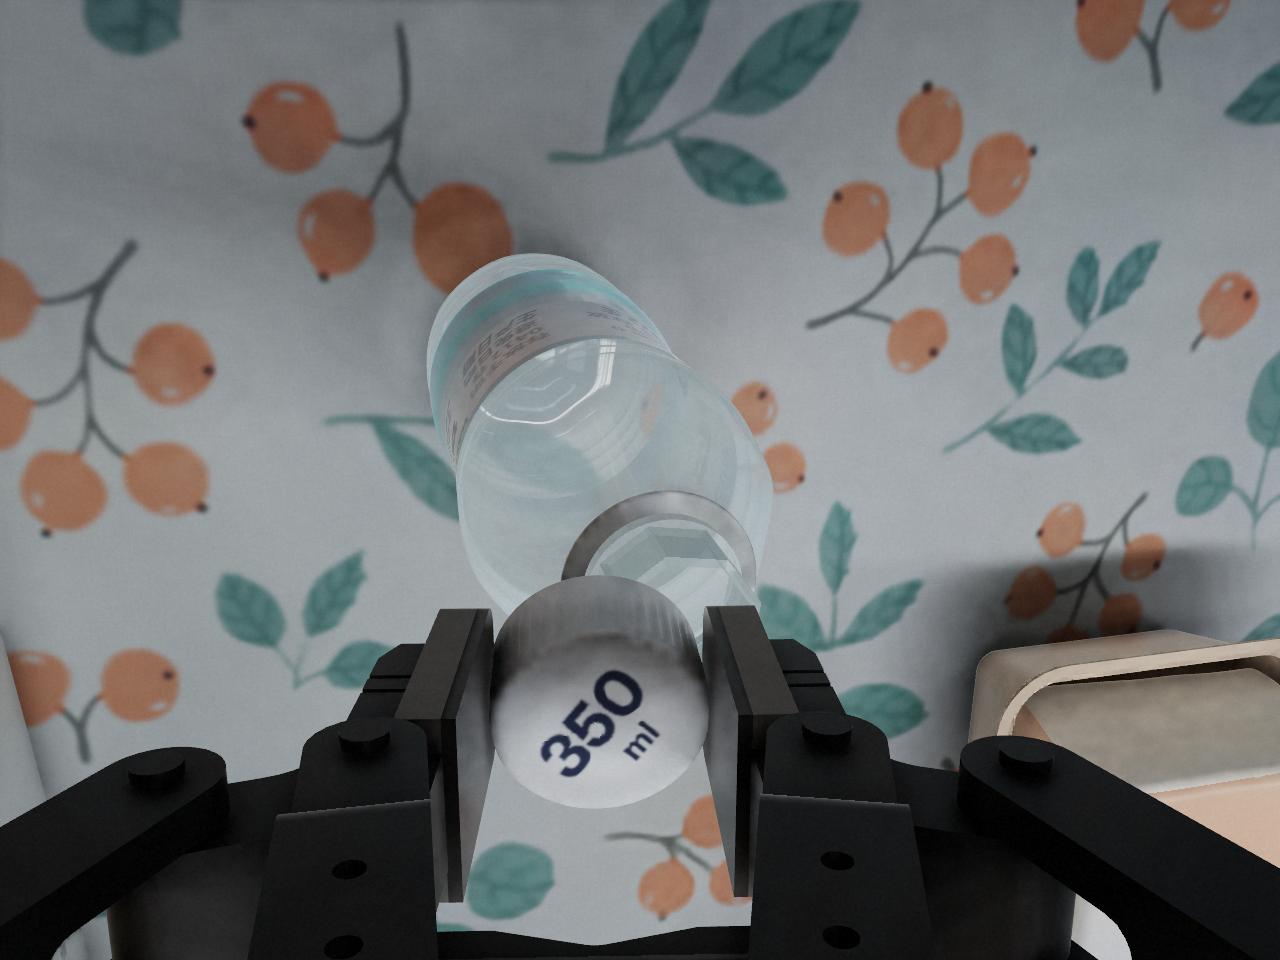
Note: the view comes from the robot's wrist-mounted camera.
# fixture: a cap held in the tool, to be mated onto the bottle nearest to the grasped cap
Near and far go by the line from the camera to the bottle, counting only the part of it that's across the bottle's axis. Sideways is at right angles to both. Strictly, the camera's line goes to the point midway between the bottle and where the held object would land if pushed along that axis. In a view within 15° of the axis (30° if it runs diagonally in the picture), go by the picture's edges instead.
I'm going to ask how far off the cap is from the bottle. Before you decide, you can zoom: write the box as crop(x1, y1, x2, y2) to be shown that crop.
crop(350, 320, 880, 850)
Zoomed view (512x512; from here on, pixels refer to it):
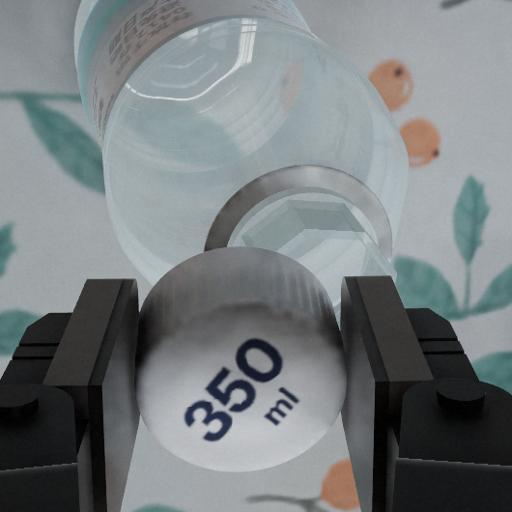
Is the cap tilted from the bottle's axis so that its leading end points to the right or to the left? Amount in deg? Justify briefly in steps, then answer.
Leading end at (236, 331)
10 mm back along its center line: (241, 372)
If it were straight, that would be at (250, 367)
The difference has a component of 10.5 px to the left
At about 7.17 px/mm, that's 10.5 / 7.17 = 1.5 mm
Its rear end leans asin(1.5 / 10) = 9° that way, so its leading end points to the right
Answer: Right, 9°
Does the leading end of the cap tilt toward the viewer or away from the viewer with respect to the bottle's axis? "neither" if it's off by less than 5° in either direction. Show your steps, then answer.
Leading end at (236, 331)
10 mm back along its center line: (241, 372)
If it were straight, that would be at (250, 367)
The difference has a component of 1.4 px away from the viewer
At about 6.0 px/mm, that's 1.4 / 6.0 = 0.2 mm
Its rear end leans asin(0.2 / 10) = 1° that way, so its leading end points toward the viewer
Answer: neither
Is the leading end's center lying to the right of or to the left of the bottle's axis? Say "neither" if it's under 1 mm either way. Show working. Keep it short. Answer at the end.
Leading end at (236, 331), bottle at (322, 297)
Gap along the axis ≈ 4.0 mm
Pushed straight on, it lands at (231, 318)
Its miss has a component of 90.9 px to the left
Scale that way ≈ 6.55 px/mm
Offset = 90.9 / 6.55 = 13.9 mm
Answer: Left
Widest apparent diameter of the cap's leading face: 200 px
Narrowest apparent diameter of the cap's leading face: 165 px
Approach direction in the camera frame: [-0.22, -0.35, 0.91]
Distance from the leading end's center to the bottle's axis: 14.3 mm
